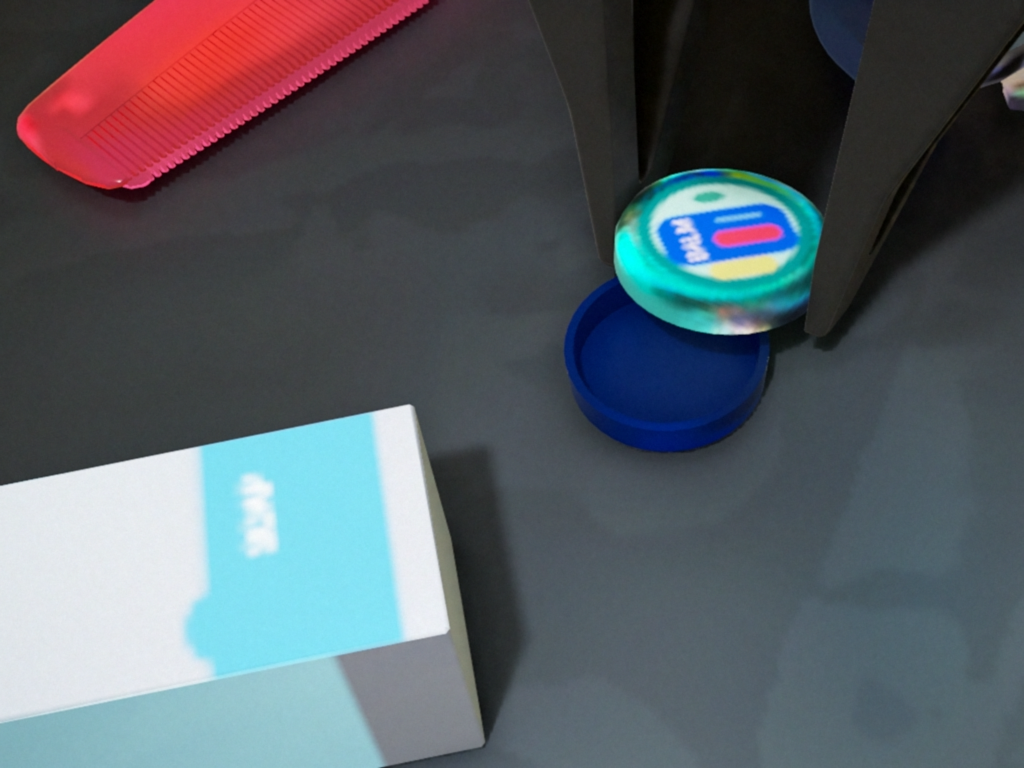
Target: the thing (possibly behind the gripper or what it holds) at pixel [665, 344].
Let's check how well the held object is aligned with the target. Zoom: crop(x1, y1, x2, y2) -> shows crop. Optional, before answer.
crop(454, 10, 1024, 580)
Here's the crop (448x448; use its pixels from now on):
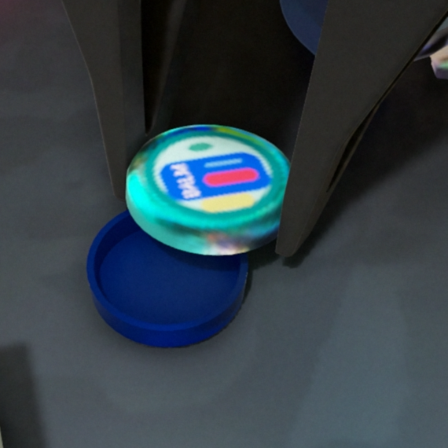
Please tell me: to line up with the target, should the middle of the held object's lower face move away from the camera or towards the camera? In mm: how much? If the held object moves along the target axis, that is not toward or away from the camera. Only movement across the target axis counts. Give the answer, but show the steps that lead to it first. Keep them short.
Lower end at (210, 196), target at (166, 263)
Gap along the axis ≈ 7.2 mm
Pushed straight on, it lands at (209, 217)
Its miss has a component of 44.4 px away from the camera
Scale that way ≈ 3.64 px/mm
Offset = 44.4 / 3.64 = 12.2 mm
So: towards, 12.2 mm
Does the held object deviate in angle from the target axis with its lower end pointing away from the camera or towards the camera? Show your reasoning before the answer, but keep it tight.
If it were straight, the held object would be seen about 39° from end-on
It's seen about 50° from end-on
Its rear end leans 50 - 39 = 11° away from the camera, so its lower end points towards the camera
So: towards
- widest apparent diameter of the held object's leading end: 169 px
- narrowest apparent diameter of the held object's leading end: 109 px
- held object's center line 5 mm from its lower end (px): (212, 179)
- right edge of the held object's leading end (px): (295, 200)
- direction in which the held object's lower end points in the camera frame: [0.01, 0.70, 0.71]
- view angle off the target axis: 36°
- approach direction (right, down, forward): [0.10, 0.57, 0.81]
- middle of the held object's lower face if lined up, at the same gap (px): (165, 242)
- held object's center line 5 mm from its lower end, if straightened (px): (210, 182)
